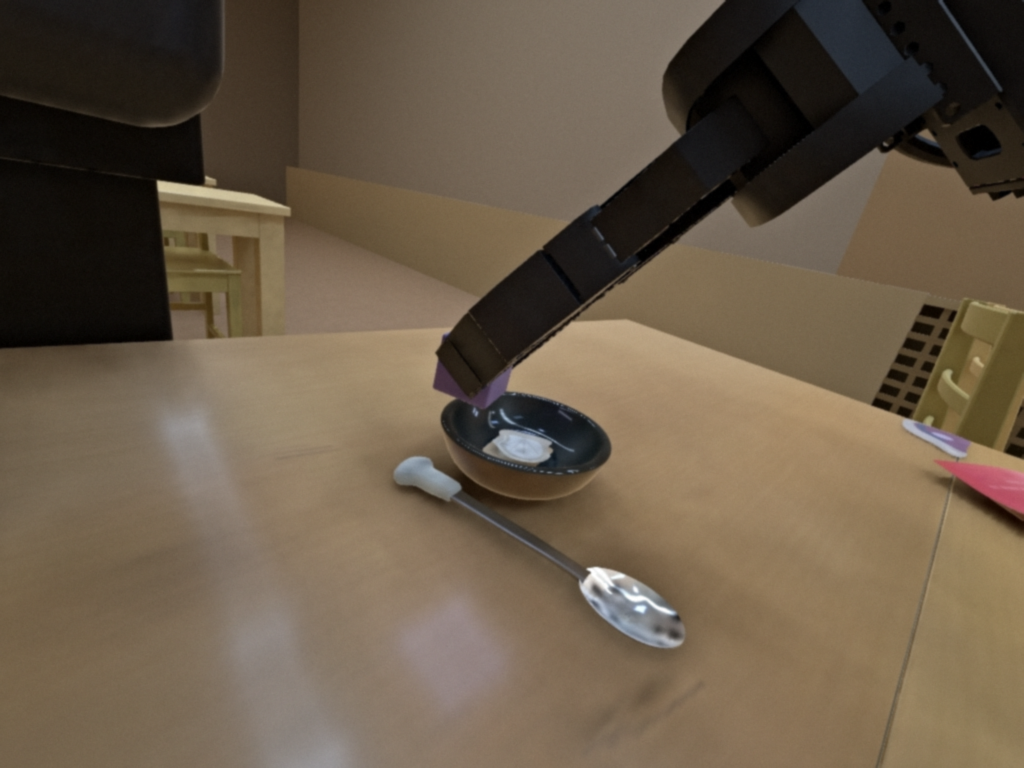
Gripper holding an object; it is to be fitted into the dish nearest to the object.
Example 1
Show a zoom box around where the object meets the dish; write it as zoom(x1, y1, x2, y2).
zoom(60, 150, 610, 700)
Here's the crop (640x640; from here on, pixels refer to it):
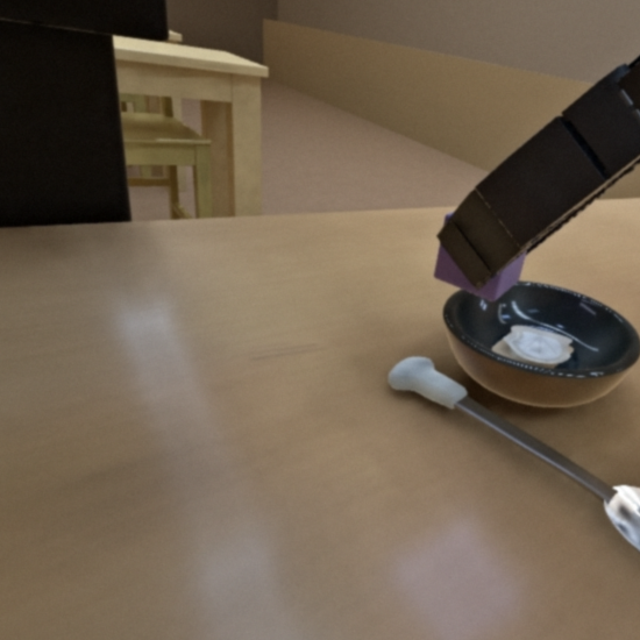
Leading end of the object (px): (477, 279)
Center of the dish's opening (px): (543, 319)
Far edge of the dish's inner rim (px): (544, 285)
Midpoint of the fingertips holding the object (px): (477, 251)
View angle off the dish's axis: 64°
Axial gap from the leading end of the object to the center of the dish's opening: 20.1 mm
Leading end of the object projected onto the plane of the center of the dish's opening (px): (471, 320)

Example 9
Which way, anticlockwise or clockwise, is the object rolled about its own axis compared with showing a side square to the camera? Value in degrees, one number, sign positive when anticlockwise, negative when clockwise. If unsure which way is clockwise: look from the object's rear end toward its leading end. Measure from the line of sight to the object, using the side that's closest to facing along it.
-21

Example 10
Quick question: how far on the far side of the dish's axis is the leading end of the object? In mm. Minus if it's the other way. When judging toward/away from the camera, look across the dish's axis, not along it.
-13.9

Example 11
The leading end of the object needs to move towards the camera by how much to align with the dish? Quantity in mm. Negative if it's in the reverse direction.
-13.9

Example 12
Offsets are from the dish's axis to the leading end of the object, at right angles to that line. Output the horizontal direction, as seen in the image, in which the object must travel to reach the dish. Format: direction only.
right

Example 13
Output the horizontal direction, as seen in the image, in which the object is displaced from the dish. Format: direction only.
left
